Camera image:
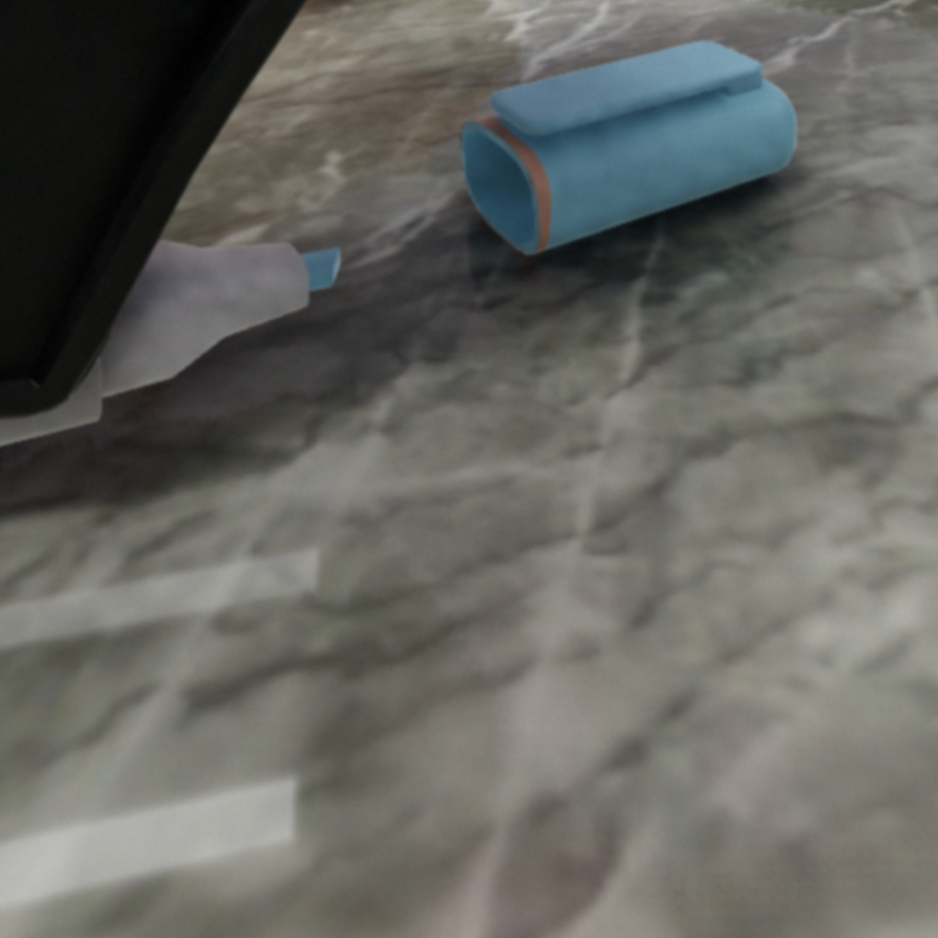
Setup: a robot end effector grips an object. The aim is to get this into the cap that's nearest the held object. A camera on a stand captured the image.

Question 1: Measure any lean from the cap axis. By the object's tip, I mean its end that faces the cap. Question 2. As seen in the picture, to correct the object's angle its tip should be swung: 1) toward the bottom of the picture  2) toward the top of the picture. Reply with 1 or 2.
2
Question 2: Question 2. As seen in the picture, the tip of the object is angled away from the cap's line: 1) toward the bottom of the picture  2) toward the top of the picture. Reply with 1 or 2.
1
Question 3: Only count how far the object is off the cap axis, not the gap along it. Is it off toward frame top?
No
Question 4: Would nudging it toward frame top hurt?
No
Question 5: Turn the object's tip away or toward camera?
toward
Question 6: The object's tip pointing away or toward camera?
away
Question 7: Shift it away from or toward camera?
Away
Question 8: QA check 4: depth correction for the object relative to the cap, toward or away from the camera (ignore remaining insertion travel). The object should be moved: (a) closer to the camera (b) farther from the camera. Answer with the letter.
b
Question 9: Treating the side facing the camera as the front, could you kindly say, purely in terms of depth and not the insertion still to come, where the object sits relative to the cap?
In front of it
